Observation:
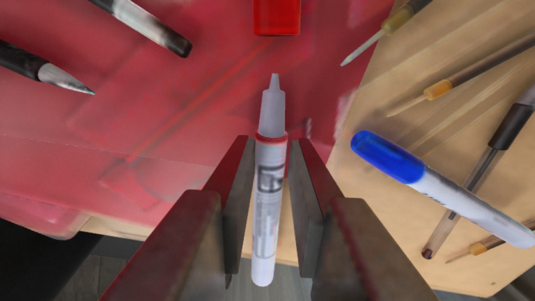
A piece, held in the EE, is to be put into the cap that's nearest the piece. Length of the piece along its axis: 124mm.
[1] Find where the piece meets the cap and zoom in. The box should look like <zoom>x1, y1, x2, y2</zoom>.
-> <zoom>180, 0, 350, 170</zoom>
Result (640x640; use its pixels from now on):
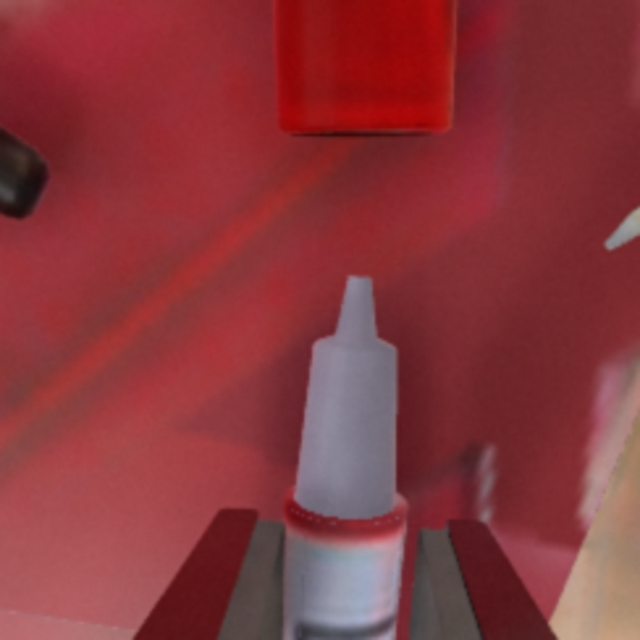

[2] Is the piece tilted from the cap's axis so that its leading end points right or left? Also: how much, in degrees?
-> Right, 4°

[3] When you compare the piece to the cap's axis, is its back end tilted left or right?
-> Left

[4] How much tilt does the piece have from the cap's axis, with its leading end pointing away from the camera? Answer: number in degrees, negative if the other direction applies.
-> 2

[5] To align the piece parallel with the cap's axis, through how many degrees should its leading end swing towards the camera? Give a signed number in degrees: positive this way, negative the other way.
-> 2

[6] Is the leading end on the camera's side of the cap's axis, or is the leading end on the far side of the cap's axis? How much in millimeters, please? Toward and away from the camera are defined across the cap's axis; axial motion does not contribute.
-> Can't tell exactly from this view: somewhere between 14 mm to the camera's side and 17 mm to the far side. I'd look again from closer, or from another side.

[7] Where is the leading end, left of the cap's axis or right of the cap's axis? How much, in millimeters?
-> 0 mm

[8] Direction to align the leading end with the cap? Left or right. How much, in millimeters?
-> 0 mm
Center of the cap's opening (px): (363, 134)
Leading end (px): (360, 277)
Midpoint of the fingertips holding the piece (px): (347, 593)
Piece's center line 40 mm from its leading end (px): (334, 616)
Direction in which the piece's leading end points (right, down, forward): [0.06, -0.90, -0.43]
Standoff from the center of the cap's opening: 13 mm
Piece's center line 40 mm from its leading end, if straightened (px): (356, 612)
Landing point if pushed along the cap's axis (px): (361, 134)
